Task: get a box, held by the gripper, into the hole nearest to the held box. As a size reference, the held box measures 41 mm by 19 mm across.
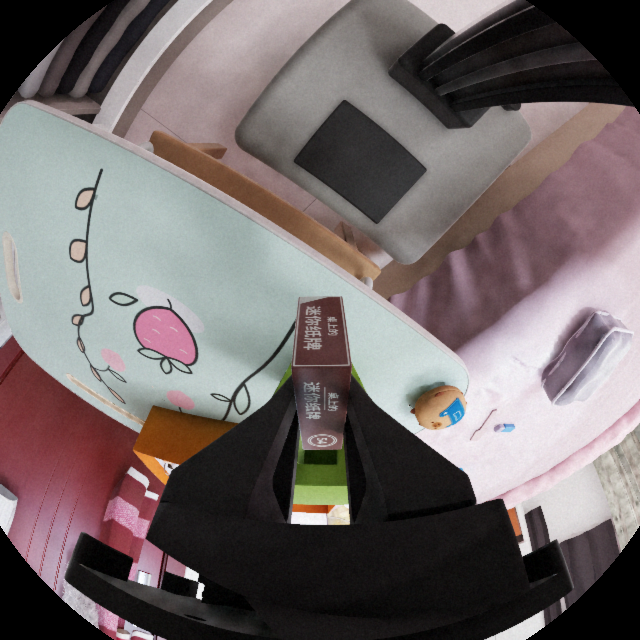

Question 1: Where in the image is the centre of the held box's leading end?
[321, 415]
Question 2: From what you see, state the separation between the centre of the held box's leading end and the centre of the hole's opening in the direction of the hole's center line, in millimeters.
26.1 mm
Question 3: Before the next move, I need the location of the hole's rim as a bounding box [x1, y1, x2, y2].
[297, 402, 338, 464]
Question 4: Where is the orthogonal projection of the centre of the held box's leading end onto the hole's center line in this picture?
[317, 408]
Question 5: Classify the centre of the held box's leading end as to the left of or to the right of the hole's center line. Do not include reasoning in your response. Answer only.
right
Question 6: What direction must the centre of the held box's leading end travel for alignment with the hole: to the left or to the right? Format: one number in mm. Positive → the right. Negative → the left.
-2.2
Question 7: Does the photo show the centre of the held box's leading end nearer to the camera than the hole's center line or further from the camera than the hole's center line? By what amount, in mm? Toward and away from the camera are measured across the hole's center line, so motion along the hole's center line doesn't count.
nearer, 5.1 mm
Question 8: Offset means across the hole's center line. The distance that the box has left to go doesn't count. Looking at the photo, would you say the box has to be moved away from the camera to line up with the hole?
Yes
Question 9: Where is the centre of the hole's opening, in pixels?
[318, 431]
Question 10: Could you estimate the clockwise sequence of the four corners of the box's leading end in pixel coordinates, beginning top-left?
[305, 386], [337, 385], [341, 449], [302, 450]
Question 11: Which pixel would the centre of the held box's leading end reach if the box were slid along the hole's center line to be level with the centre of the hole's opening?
[322, 438]
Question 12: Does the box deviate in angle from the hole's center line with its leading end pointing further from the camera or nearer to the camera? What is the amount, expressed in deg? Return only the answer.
further, 1.4°
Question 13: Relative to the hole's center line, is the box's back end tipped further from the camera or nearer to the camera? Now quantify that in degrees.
nearer, 1.4°
